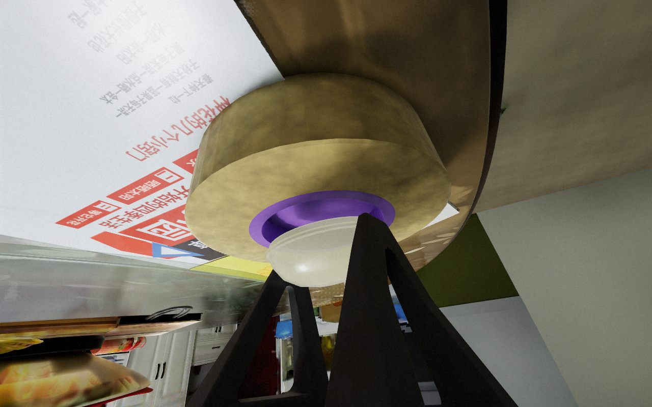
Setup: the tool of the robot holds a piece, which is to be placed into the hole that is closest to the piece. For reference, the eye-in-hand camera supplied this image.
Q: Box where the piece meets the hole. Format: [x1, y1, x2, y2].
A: [240, 120, 460, 340]
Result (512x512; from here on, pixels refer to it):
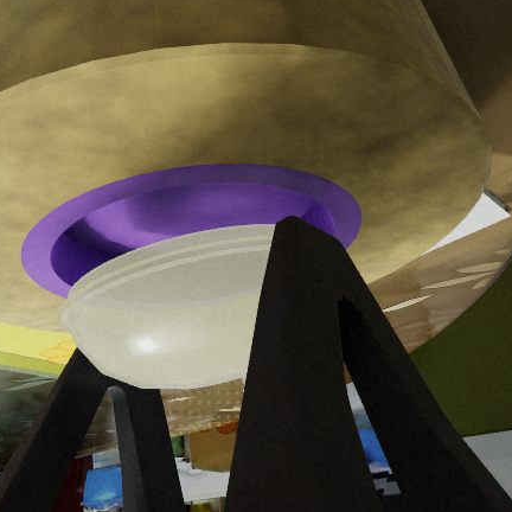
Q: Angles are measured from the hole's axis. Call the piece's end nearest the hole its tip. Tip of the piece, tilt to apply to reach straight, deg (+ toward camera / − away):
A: -4°
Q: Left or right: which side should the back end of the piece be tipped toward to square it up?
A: Left
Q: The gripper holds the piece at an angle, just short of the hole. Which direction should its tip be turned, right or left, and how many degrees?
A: Right, 5 degrees
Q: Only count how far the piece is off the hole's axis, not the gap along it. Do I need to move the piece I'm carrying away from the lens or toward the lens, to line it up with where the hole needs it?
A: I need to move it away from the lens.
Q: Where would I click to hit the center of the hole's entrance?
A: (195, 256)
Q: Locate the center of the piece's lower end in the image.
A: (198, 279)
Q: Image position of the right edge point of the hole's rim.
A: (332, 238)
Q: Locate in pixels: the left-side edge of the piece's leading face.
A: (71, 307)
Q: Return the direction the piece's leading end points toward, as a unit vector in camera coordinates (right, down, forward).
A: [-0.21, -0.88, 0.43]
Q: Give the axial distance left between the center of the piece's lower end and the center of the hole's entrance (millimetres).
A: 7.4
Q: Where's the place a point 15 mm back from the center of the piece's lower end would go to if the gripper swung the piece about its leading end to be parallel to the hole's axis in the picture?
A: (207, 350)
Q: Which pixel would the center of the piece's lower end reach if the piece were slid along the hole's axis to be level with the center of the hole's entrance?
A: (194, 247)
